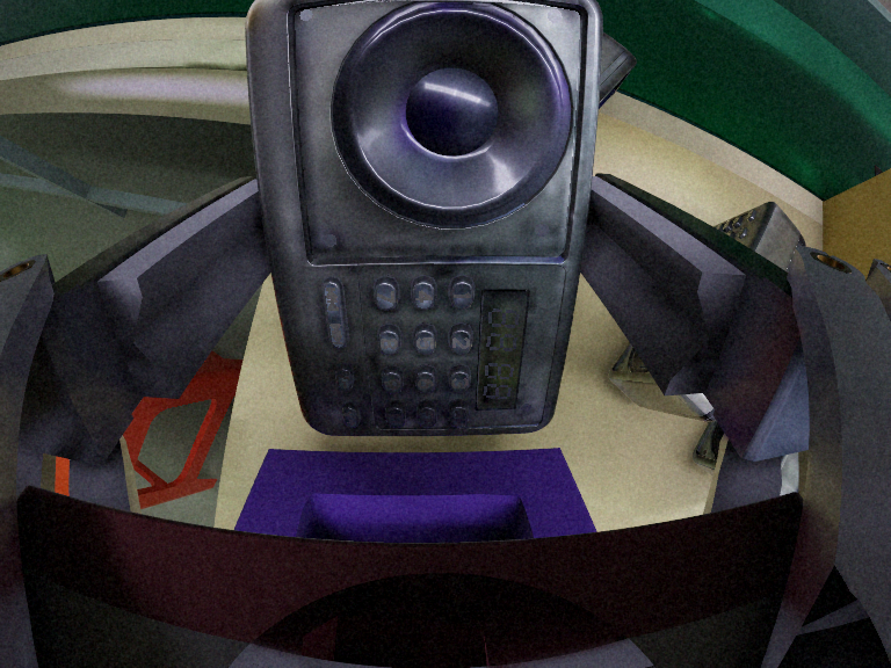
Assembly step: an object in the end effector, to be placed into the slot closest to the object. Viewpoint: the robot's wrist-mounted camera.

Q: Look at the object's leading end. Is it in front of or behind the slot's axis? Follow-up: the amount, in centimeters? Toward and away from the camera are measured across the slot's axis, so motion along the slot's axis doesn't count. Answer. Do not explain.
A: Behind, 1.94 cm
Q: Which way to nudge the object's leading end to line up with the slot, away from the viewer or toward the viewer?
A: Toward
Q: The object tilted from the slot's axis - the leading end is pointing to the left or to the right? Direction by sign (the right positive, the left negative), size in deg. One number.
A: +1.6
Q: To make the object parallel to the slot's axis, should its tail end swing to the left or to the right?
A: Right
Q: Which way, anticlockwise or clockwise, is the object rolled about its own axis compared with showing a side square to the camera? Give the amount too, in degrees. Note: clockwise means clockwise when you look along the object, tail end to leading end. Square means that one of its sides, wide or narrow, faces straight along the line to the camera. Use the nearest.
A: Clockwise, 1.0°
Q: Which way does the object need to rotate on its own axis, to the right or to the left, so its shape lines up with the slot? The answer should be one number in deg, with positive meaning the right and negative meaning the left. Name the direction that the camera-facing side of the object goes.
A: +1.3
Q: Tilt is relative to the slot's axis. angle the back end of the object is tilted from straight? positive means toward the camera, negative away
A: +9.1°
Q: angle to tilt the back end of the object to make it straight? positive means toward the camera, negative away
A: -9.1°
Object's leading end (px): (428, 407)
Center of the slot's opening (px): (413, 532)
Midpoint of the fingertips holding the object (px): (425, 198)
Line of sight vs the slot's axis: 41.4°
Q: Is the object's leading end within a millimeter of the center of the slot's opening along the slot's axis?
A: No
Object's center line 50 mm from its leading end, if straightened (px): (429, 238)
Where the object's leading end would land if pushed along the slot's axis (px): (428, 490)
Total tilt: 9.2°
